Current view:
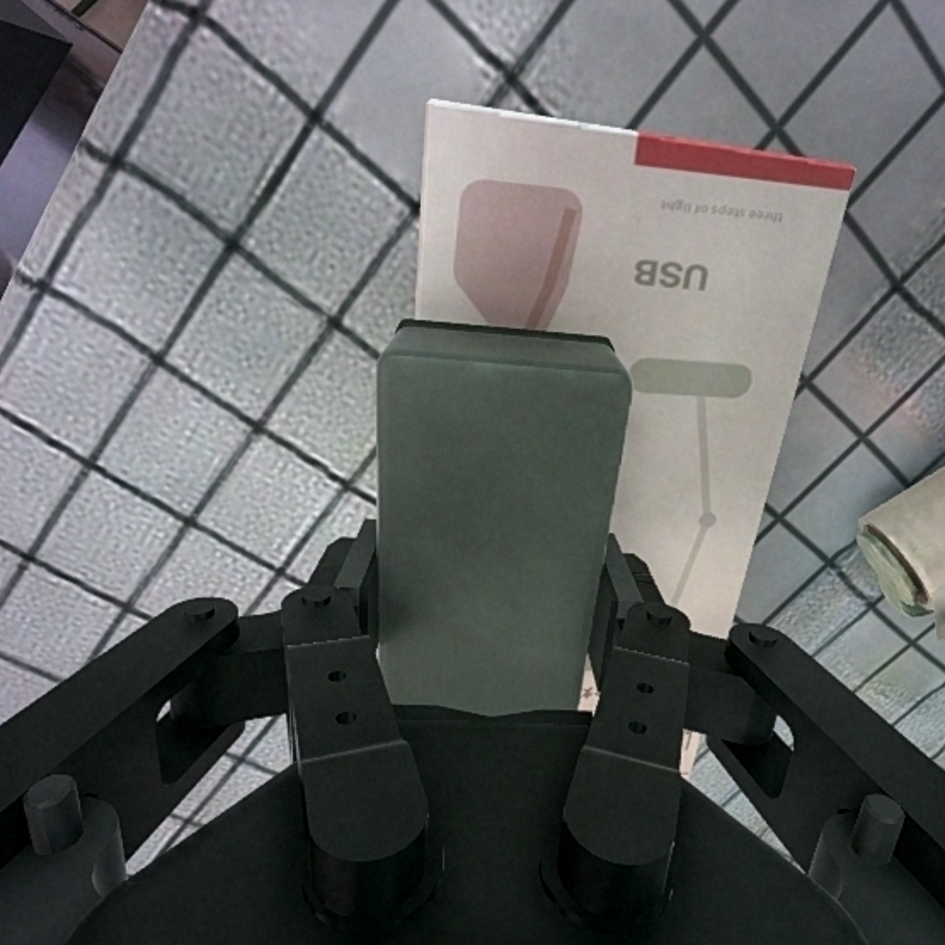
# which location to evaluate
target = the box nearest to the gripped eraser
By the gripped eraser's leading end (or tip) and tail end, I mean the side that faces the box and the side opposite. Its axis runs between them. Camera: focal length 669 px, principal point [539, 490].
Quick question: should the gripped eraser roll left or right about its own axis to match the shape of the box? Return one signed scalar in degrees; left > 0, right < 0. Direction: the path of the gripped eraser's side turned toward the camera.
0
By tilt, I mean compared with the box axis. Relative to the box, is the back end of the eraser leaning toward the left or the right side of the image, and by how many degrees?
Toward the left side, 5 degrees
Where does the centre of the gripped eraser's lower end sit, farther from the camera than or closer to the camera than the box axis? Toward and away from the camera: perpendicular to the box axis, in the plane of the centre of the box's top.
Closer
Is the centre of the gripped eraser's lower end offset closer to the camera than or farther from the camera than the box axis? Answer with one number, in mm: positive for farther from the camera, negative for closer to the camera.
-13.7
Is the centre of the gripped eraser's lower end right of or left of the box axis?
Left
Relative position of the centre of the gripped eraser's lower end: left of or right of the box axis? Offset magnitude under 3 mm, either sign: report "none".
Left
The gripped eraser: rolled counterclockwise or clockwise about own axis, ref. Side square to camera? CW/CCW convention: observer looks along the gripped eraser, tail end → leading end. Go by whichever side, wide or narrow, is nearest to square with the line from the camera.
Clockwise
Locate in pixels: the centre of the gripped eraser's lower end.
[489, 539]
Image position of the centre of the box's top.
[588, 541]
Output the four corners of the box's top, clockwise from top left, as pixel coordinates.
[414, 97], [863, 156], [687, 794], [399, 806]
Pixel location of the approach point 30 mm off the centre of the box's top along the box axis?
[613, 603]
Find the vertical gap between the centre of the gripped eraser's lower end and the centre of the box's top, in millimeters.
8.6 mm
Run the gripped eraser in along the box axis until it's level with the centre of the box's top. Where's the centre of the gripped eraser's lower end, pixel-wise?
[487, 523]
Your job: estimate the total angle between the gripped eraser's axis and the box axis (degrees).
5°
